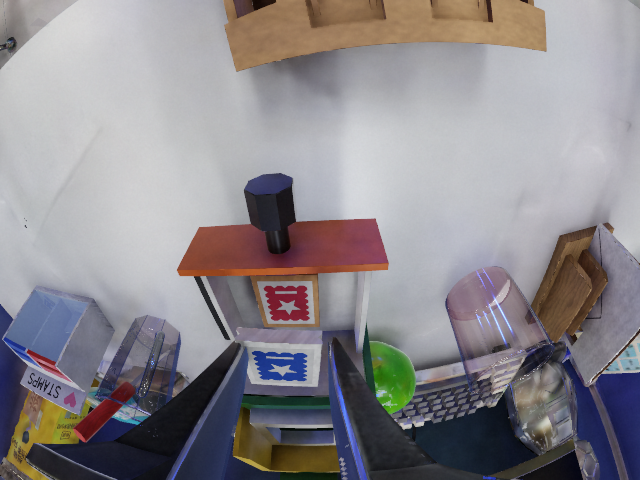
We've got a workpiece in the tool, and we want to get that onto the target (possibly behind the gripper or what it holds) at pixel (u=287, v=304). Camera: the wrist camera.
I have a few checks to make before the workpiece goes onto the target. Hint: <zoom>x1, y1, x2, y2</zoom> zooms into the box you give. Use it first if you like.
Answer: <zoom>190, 220, 370, 400</zoom>
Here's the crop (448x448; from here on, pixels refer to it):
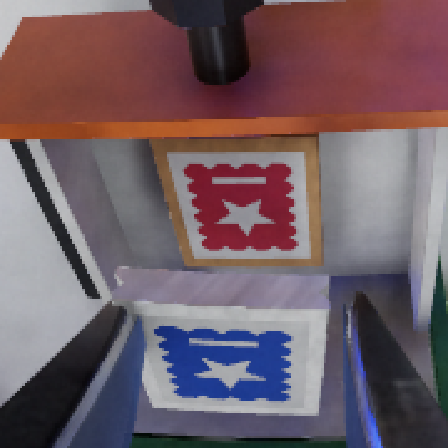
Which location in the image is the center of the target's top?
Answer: [242, 210]
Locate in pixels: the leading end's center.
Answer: [229, 337]
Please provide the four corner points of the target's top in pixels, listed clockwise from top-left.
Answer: [148, 138], [318, 137], [321, 268], [182, 267]
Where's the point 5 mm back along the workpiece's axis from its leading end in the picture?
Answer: [227, 362]
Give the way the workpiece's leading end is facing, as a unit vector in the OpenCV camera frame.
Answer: [-0.02, -0.63, 0.78]
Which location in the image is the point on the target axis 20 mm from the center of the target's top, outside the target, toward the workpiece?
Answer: [235, 292]
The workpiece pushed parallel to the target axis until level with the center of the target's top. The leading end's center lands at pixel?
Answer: [242, 195]
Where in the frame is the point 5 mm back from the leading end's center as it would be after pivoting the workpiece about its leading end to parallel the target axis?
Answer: [227, 362]
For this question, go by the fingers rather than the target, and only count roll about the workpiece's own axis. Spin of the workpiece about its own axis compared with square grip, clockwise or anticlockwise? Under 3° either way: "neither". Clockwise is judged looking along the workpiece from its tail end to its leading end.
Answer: neither
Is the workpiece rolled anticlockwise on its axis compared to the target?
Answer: No
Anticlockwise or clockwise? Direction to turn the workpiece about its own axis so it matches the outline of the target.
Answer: Anticlockwise
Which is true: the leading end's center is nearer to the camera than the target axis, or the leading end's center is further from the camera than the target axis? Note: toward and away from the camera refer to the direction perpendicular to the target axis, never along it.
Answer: Nearer
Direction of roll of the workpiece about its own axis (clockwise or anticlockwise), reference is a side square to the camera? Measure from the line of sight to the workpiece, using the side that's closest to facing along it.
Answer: Anticlockwise
